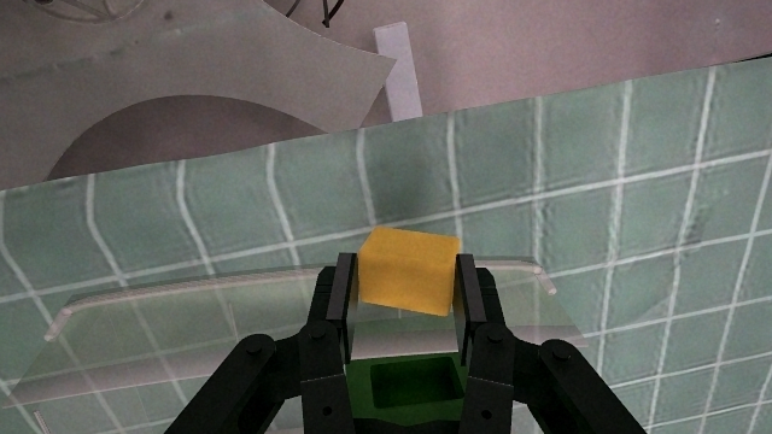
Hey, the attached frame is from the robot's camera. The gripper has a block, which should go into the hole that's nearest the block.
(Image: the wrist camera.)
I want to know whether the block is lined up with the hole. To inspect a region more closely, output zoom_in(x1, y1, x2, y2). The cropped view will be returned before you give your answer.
zoom_in(280, 174, 540, 434)
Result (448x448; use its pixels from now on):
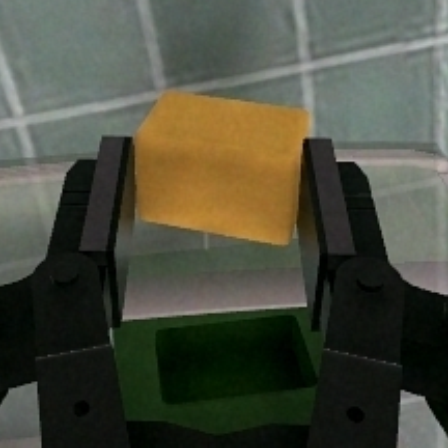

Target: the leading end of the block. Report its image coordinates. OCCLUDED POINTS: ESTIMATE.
[222, 207]

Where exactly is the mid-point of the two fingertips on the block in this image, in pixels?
[215, 183]

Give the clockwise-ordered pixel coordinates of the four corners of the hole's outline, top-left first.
[153, 330], [295, 313], [319, 386], [162, 405]

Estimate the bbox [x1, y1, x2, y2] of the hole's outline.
[153, 313, 319, 405]

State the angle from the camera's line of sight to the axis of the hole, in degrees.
42.6

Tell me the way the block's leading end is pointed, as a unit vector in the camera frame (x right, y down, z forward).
[0.01, 0.89, 0.46]

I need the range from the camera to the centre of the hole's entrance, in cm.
21.0 cm

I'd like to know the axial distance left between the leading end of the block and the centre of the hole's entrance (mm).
35.3

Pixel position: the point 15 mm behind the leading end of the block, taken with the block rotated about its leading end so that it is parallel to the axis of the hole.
[222, 154]

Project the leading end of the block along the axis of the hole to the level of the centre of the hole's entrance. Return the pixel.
[224, 317]

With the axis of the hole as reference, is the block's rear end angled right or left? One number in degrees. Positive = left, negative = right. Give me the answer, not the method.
-1.3

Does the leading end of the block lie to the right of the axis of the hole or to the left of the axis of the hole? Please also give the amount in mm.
2.2 mm left

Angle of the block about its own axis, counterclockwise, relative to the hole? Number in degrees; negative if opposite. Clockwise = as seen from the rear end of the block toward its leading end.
-23.7

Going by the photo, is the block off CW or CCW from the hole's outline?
It's off 23.7° CW.

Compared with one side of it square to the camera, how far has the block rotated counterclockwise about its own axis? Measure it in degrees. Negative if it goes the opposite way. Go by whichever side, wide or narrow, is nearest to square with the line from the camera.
-13.5

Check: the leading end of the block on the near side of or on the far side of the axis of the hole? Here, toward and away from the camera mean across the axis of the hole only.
Far side

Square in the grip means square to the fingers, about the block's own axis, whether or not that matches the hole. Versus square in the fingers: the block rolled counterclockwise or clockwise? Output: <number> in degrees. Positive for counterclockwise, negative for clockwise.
-14.8
